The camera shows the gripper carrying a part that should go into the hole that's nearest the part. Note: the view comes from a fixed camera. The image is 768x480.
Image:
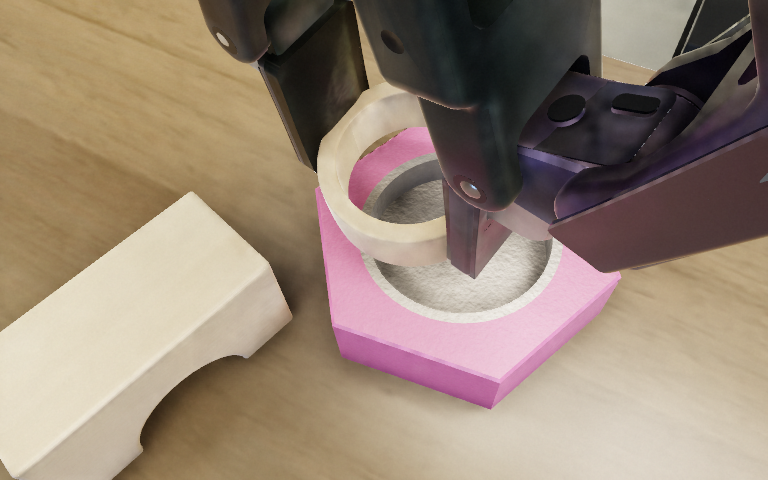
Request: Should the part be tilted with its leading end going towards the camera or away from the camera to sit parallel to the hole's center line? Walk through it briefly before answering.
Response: If it were straight, the part would be seen about 36° from end-on
It's seen about 28° from end-on
Its tail end leans 36 - 28 = 8° towards the camera, so its leading end points away from the camera
Answer: towards

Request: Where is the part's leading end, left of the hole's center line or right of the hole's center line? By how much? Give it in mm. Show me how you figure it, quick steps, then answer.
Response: Leading end at (415, 186), hole at (459, 229)
Gap along the axis ≈ 5.2 mm
Pushed straight in, it lands at (415, 198)
Its miss has a component of 45.0 px left
Scale that way ≈ 4.18 px/mm
Offset = 45.0 / 4.18 = 10.8 mm
Answer: left, 10.8 mm

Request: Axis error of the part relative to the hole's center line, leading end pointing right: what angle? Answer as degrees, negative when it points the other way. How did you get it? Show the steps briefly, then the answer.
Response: Leading end at (415, 186)
10 mm back along its center line: (411, 165)
If it were straight, that would be at (415, 159)
The difference has a component of 3.4 px left
At about 4.49 px/mm, that's 3.4 / 4.49 = 0.8 mm
Its tail end leans asin(0.8 / 10) = 5° that way, so its leading end points right
Answer: +5

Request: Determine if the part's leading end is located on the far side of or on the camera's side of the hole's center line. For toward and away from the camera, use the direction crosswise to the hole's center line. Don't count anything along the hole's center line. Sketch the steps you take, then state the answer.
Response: Leading end at (415, 186), hole at (459, 229)
Gap along the axis ≈ 5.2 mm
Pushed straight in, it lands at (415, 198)
Its miss has a component of 28.5 px away from the camera
Scale that way ≈ 3.47 px/mm
Offset = 28.5 / 3.47 = 8.2 mm
Answer: far side

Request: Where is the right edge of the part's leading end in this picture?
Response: (503, 186)

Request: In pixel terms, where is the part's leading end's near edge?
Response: (411, 267)

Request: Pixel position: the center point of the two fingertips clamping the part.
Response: (410, 185)

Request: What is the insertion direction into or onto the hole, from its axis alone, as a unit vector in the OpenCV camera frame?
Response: [0.05, 0.52, 0.85]

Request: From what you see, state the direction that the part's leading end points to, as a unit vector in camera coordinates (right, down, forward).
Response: [0.14, 0.38, 0.92]
